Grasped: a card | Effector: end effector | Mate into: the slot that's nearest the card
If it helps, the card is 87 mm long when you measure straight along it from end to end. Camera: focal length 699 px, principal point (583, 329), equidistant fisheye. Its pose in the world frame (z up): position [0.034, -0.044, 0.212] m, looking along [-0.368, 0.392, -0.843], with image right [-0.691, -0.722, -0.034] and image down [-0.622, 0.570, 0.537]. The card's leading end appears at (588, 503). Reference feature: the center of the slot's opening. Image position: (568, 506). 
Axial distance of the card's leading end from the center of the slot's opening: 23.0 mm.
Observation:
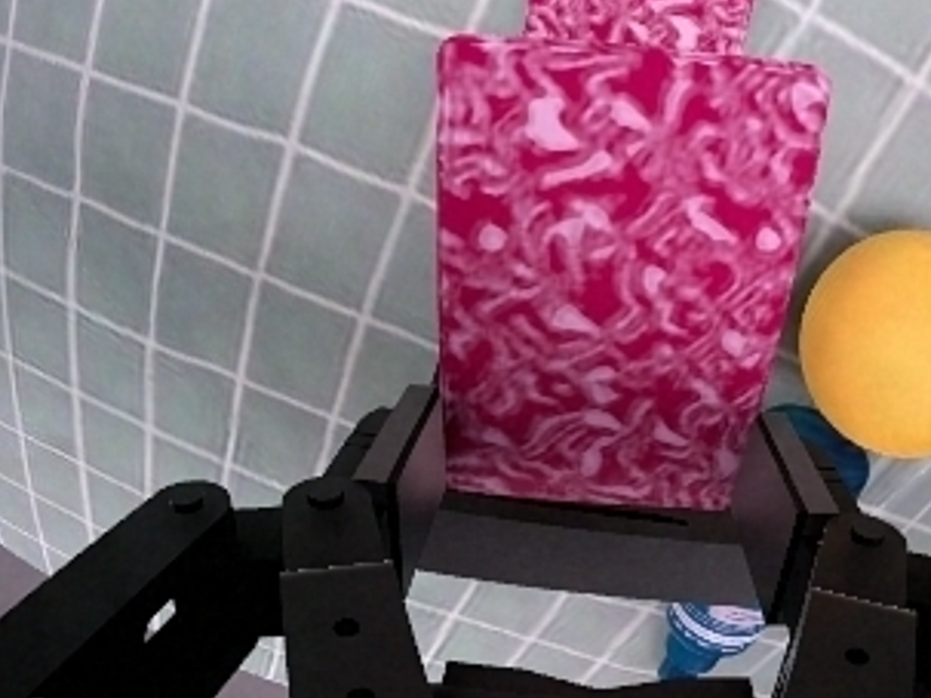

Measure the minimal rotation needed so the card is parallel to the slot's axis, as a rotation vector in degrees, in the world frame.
[-1, 0, -5]
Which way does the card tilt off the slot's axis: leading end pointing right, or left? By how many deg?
5 degrees right
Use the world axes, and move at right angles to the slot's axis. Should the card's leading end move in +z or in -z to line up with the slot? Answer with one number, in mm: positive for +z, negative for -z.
-19.9
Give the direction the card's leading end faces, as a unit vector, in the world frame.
[-0.67, 0.75, 0.01]
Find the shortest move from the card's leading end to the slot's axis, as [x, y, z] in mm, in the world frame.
[1.2, 0.9, -19.9]
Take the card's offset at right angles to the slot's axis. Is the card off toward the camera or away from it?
toward
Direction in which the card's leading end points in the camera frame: [-0.08, 0.85, 0.53]
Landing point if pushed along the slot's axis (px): (571, 571)
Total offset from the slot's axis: 20.0 mm
